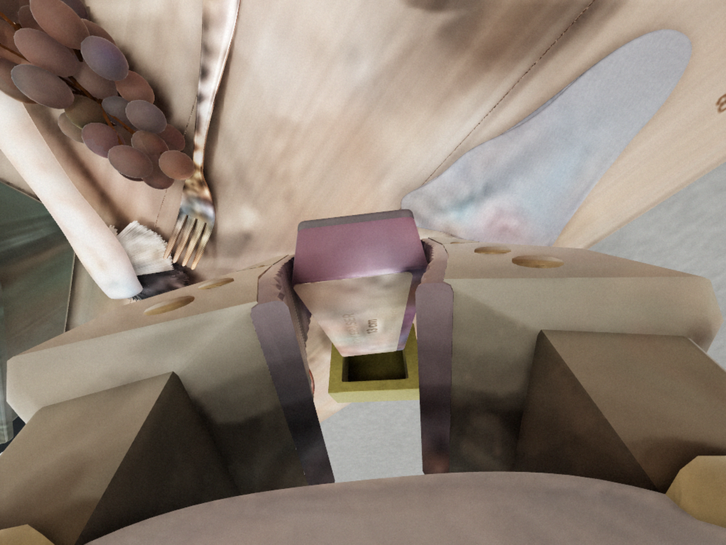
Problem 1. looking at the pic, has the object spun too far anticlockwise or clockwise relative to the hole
anticlockwise

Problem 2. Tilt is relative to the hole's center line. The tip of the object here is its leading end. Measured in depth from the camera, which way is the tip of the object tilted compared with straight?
Away from the camera

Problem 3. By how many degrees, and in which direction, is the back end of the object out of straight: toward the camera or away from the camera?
8.3°, toward the camera

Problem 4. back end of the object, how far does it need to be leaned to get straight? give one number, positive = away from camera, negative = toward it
+8.3°

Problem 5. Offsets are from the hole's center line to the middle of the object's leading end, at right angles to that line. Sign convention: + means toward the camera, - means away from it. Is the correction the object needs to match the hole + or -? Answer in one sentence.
The correction is +.

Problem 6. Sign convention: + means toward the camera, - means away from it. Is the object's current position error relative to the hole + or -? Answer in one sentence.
The error is -.

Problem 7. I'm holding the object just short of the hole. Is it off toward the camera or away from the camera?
It's off away from the camera.
